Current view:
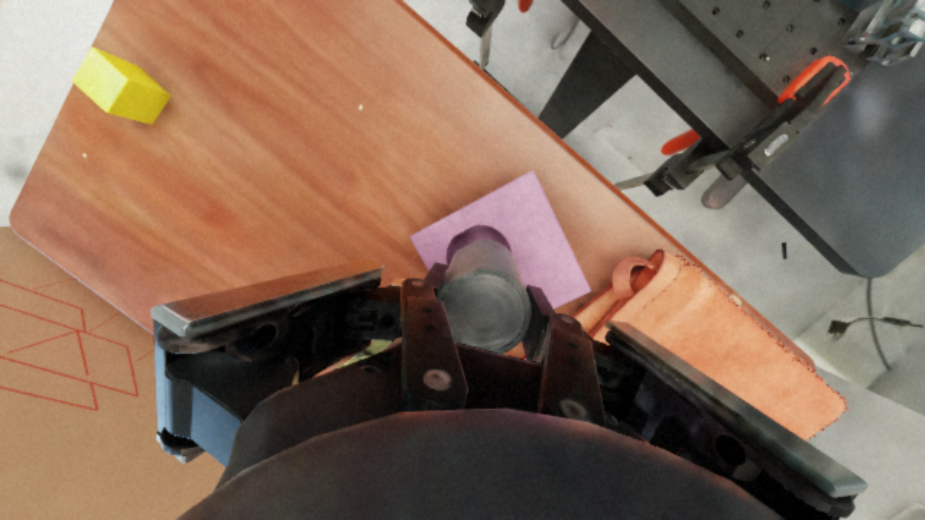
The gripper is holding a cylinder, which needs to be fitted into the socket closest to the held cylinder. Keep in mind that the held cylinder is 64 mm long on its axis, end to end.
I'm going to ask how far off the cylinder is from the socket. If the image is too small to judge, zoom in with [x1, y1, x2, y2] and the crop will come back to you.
[380, 180, 550, 350]
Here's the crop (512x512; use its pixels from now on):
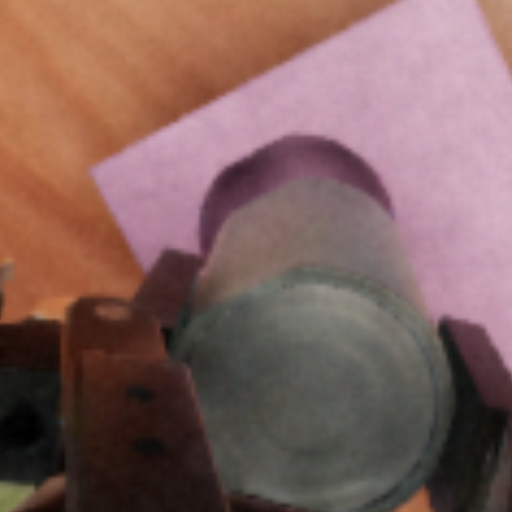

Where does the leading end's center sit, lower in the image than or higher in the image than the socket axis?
lower

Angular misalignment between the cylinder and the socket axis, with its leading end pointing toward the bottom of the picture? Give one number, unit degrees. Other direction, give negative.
-6.1

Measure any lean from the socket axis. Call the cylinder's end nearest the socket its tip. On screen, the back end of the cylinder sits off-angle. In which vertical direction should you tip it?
Up
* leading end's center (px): (308, 274)
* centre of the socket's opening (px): (296, 234)
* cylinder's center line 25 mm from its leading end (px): (308, 315)
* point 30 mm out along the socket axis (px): (296, 259)
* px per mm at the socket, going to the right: 4.5
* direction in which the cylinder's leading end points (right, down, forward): [0.07, -0.27, 0.96]

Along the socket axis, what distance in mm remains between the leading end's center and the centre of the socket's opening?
Can't tell exactly when looking along the axis: roughly 1 to 22 mm. A look from the side would settle it.
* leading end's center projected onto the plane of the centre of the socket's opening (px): (308, 267)
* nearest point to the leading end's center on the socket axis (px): (296, 239)
